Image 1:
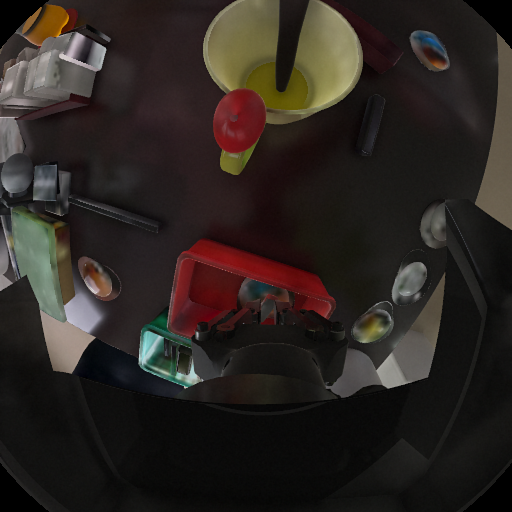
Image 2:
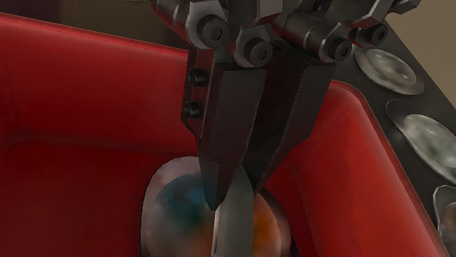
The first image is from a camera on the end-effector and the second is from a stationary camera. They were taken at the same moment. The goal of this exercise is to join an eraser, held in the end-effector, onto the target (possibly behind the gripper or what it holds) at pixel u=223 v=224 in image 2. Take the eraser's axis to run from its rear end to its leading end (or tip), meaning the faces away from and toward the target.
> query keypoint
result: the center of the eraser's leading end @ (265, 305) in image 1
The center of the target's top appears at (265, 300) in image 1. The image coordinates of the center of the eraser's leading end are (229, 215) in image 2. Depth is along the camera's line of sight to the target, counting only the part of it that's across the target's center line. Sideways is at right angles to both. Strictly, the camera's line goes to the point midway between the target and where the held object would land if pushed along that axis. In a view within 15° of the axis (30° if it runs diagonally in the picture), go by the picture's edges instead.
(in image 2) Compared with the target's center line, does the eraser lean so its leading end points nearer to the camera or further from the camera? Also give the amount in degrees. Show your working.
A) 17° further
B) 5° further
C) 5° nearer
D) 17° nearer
Leading end at (229, 215)
10 mm back along its center line: (240, 205)
If it were straight, that would be at (238, 202)
The difference has a component of 2.1 px nearer to the camera
At about 2.39 px/mm, that's 2.1 / 2.39 = 0.9 mm
Its rear end leans asin(0.9 / 10) = 5° that way, so its leading end points further from the camera
Answer: B

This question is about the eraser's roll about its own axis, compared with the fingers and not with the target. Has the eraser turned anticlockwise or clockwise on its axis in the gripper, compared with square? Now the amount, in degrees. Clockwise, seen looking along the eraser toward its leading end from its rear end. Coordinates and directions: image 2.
27° clockwise

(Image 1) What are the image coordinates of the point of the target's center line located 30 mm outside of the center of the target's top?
(265, 317)

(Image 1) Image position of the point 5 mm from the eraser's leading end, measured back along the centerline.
(265, 308)

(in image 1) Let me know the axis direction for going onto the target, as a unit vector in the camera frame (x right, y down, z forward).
[0.04, -0.39, 0.92]

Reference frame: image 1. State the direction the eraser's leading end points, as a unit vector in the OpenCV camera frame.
[0.05, -0.51, 0.86]

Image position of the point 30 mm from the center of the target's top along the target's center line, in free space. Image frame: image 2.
(250, 184)

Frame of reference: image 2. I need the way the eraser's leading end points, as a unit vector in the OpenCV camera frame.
[-0.35, 0.53, 0.77]

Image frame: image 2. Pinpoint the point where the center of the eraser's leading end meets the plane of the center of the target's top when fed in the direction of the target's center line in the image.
(223, 225)

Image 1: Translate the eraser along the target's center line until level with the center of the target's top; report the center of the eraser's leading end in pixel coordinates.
(265, 301)

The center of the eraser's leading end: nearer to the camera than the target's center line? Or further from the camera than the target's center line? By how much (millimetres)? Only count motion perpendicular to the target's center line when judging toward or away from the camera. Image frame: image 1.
0.2 mm further

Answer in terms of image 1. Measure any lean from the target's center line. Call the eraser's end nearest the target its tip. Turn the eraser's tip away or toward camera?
away

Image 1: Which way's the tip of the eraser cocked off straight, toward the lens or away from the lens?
Toward
